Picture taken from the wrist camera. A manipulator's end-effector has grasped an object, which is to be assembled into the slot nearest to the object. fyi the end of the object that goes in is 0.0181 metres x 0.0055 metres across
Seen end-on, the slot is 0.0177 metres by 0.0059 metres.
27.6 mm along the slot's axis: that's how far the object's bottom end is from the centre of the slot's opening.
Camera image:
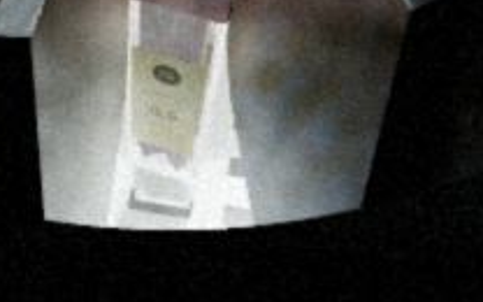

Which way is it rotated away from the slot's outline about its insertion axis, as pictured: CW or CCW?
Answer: CW
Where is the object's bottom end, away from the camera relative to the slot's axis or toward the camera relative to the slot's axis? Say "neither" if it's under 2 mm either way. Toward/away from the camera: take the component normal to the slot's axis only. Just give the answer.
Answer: neither
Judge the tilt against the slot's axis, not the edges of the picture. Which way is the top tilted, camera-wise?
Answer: Away from the camera.
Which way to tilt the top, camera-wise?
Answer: Toward the camera.
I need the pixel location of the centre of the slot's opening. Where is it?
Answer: (160, 203)
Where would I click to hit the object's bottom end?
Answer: (161, 165)
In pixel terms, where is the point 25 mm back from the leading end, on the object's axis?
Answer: (166, 113)
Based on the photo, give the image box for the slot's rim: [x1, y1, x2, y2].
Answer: [128, 189, 192, 218]
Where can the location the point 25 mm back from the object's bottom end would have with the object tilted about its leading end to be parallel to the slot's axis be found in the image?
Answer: (165, 119)
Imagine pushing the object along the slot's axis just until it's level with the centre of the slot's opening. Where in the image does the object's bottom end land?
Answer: (159, 202)
